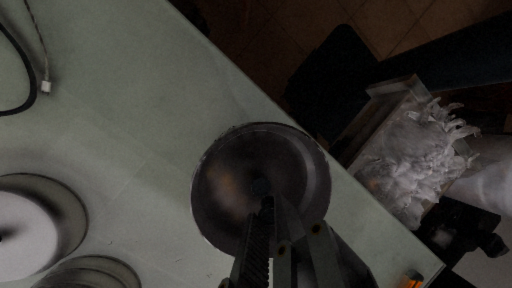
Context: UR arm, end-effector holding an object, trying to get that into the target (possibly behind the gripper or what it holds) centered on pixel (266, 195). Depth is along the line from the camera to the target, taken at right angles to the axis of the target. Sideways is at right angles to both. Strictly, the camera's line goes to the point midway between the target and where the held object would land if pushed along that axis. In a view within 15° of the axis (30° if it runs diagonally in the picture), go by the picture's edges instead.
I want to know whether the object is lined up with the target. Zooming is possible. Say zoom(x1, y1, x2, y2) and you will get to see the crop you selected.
zoom(150, 8, 430, 288)
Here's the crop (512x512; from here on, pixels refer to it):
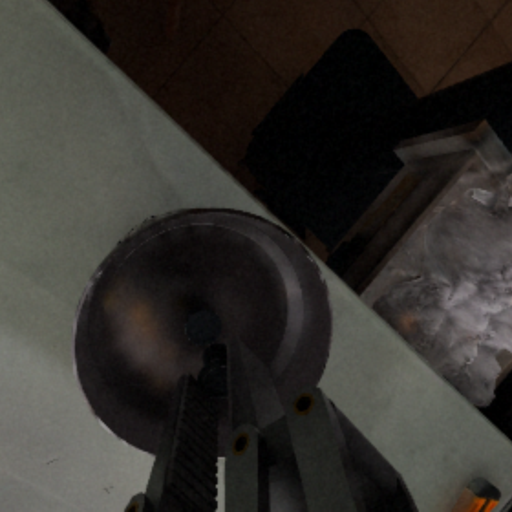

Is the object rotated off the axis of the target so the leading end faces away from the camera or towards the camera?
towards

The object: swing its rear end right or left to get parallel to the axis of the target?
right
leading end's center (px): (216, 354)
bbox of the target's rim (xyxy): [77, 213, 330, 458]
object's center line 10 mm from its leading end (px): (220, 369)
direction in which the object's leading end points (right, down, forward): [-0.09, -0.41, 0.91]
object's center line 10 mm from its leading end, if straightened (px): (221, 365)
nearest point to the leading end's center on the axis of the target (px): (218, 354)
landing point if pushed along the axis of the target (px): (211, 343)
